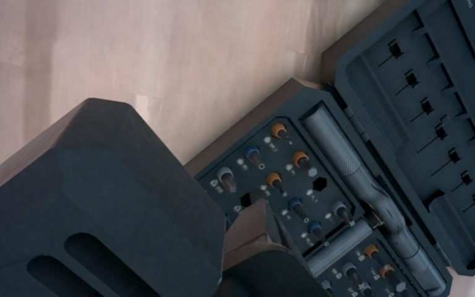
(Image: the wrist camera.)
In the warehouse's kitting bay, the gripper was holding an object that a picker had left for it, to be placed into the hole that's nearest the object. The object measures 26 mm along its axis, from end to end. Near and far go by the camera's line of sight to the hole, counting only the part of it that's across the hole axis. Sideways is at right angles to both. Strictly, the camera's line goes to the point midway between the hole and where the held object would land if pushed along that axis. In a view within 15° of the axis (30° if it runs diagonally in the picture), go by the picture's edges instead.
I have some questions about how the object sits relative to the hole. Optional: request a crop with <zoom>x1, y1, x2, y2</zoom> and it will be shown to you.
<zoom>200, 120, 300, 220</zoom>
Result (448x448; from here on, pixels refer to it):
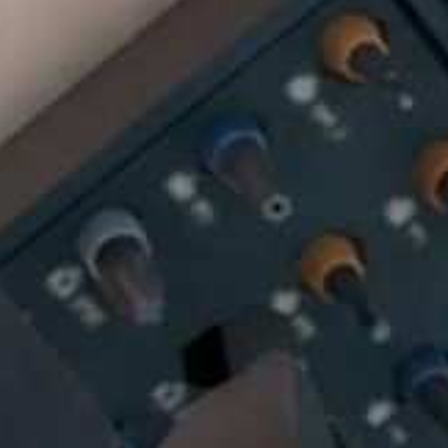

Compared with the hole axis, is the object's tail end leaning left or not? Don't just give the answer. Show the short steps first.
Leading end at (254, 331)
10 mm back along its center line: (275, 387)
If it were straight, that would be at (286, 382)
The difference has a component of 12.6 px left
At about 10.97 px/mm, that's 12.6 / 10.97 = 1.1 mm
Its tail end leans asin(1.1 / 10) = 6° that way, so its leading end points right
So: yes

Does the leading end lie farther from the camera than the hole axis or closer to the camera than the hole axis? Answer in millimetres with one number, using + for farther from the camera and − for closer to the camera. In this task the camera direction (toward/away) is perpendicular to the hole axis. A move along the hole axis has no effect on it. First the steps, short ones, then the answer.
Leading end at (254, 331), hole at (217, 358)
Gap along the axis ≈ 10.8 mm
Pushed straight in, it lands at (223, 281)
Its miss has a component of 62.2 px closer to the camera
Scale that way ≈ 8.44 px/mm
Offset = 62.2 / 8.44 = 7.4 mm
So: -7.4

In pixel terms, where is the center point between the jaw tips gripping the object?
(253, 428)

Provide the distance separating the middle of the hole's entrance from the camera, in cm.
21.6 cm

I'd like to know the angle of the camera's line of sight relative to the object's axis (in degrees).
33

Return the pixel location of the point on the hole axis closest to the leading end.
(247, 410)
